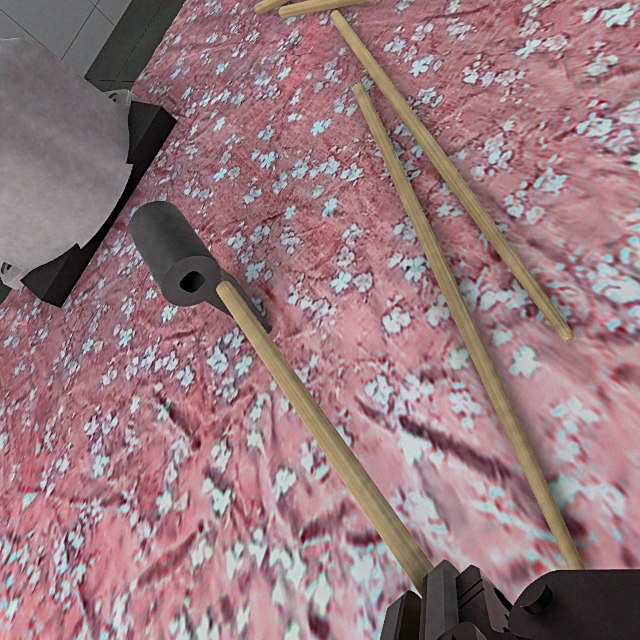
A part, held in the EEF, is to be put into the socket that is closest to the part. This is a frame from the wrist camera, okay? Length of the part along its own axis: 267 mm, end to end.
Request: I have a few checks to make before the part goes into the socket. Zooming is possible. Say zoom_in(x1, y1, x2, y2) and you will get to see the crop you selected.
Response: zoom_in(170, 220, 290, 340)
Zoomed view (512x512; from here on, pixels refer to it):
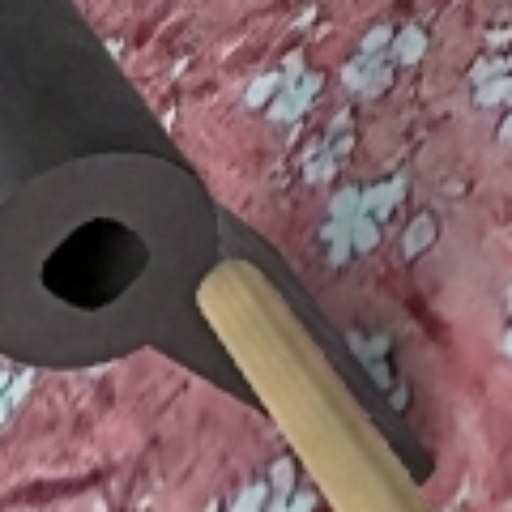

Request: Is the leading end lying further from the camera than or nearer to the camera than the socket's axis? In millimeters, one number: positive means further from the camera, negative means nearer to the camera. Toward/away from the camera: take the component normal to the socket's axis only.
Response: 3.0

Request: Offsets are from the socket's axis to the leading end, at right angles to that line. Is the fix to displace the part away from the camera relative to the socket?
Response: No

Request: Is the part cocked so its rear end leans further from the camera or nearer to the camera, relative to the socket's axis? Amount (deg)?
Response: 1° nearer

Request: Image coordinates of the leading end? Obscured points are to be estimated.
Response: [224, 279]

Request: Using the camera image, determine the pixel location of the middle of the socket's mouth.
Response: [96, 264]

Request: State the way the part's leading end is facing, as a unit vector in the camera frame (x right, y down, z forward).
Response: [-0.51, -0.61, 0.60]

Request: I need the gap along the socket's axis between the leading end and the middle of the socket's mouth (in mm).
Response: 8.5

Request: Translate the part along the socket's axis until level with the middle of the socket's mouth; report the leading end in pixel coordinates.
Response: [191, 231]

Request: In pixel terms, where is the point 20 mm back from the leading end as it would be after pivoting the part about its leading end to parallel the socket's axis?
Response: [308, 401]
